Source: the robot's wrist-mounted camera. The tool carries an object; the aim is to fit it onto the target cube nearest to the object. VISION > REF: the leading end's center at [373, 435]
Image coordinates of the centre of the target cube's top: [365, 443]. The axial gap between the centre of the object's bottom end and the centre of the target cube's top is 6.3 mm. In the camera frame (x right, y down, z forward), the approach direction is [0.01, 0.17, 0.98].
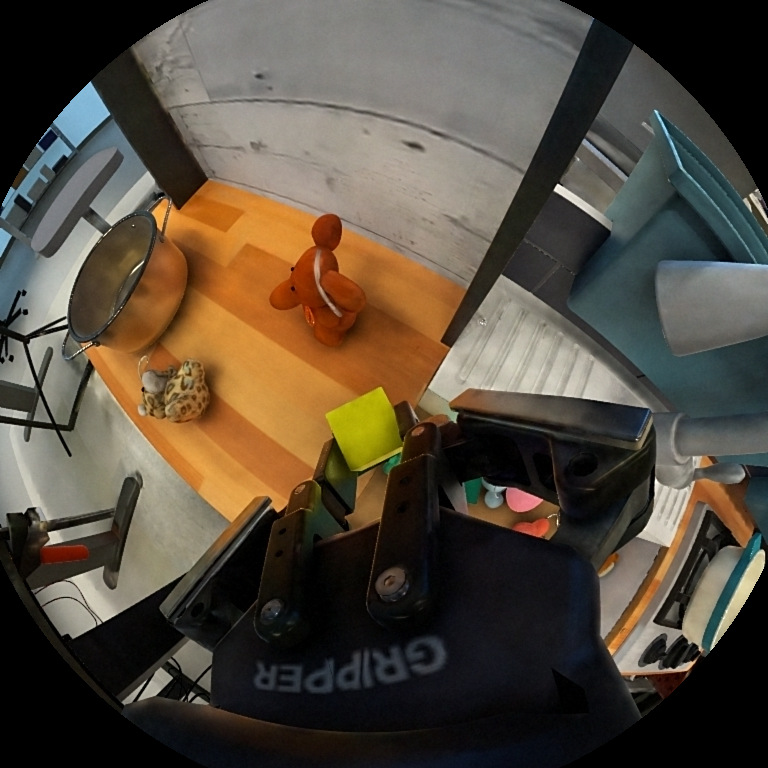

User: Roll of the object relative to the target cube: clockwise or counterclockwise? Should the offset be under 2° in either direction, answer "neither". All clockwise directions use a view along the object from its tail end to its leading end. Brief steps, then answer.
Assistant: Across its leading end, its midline runs from [349, 447] to [397, 423]
Matched to the target cube, that would run from [350, 449] to [396, 422]
So it's rolled about 4° clockwise
=> clockwise

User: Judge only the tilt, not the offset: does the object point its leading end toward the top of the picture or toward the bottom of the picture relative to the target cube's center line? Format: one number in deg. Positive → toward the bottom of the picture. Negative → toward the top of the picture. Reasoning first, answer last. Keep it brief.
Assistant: Leading end at [373, 435]
20 mm back along its center line: [368, 430]
If it were straight, that would be at [371, 436]
The difference has a component of 5.1 px toward the top of the picture
At about 2.1 px/mm, that's 5.1 / 2.1 = 2.4 mm
Its tail end leans asin(2.4 / 20) = 7° that way, so its leading end points toward the bottom of the picture
=> +7

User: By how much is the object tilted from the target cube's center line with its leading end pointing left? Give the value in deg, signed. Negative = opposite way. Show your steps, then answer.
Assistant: Leading end at [373, 435]
20 mm back along its center line: [368, 430]
If it were straight, that would be at [371, 436]
The difference has a component of 2.6 px left
At about 2.1 px/mm, that's 2.6 / 2.1 = 1.2 mm
Its tail end leans asin(1.2 / 20) = 3° that way, so its leading end points right
=> -3

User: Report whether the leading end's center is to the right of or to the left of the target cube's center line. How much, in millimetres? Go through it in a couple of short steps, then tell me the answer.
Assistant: Leading end at [373, 435], target cube at [365, 443]
Gap along the axis ≈ 6.3 mm
Pushed straight on, it lands at [374, 435]
Its miss has a component of 8.1 px right
Scale that way ≈ 1.77 px/mm
Offset = 8.1 / 1.77 = 4.6 mm
=> 4.6 mm right

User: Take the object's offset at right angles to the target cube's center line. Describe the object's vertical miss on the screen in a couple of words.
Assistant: Too far up

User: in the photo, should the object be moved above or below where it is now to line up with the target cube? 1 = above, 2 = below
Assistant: 2

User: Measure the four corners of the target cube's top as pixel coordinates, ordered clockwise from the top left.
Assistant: [331, 433], [375, 408], [401, 452], [356, 478]

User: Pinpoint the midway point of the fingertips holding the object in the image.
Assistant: [373, 434]

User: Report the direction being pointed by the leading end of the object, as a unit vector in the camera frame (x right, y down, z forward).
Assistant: [0.08, 0.29, 0.95]

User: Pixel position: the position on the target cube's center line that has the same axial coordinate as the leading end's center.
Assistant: [365, 443]
